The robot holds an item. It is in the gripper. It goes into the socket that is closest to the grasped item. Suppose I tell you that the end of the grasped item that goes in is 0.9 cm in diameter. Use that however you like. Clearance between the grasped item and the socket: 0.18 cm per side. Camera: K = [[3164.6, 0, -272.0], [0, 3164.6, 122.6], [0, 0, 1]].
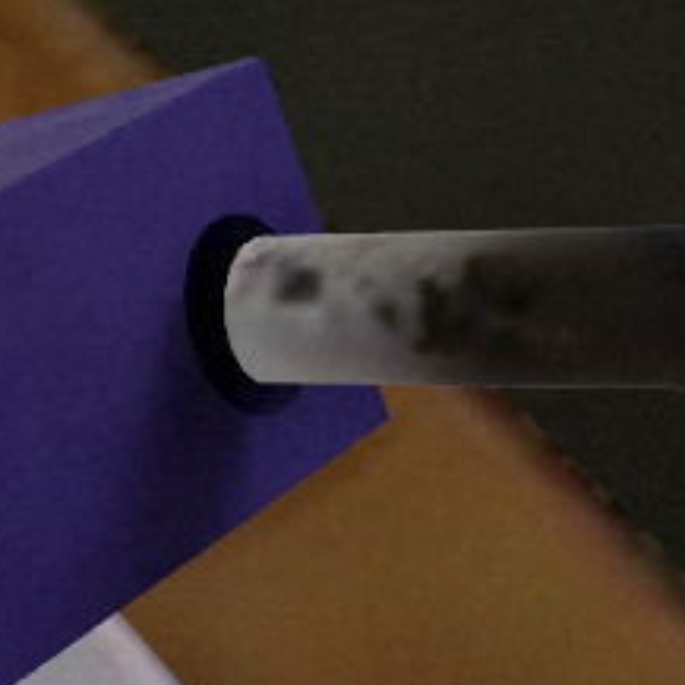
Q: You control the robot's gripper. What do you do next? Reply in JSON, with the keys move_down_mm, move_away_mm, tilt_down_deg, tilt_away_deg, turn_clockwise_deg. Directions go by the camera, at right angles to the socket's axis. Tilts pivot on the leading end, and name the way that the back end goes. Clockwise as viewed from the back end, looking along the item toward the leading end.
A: {"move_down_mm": 0.1, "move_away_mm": 2.4, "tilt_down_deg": -8, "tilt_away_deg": -1, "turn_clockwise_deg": 0}
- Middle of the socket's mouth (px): (250, 314)
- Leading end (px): (263, 310)
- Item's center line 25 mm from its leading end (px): (639, 306)
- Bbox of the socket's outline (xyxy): [183, 213, 314, 416]
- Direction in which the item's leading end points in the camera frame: [-0.71, 0.05, 0.70]
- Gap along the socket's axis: 3 mm
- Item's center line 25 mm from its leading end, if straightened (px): (625, 241)
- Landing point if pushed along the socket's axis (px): (226, 317)
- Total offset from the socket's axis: 2 mm
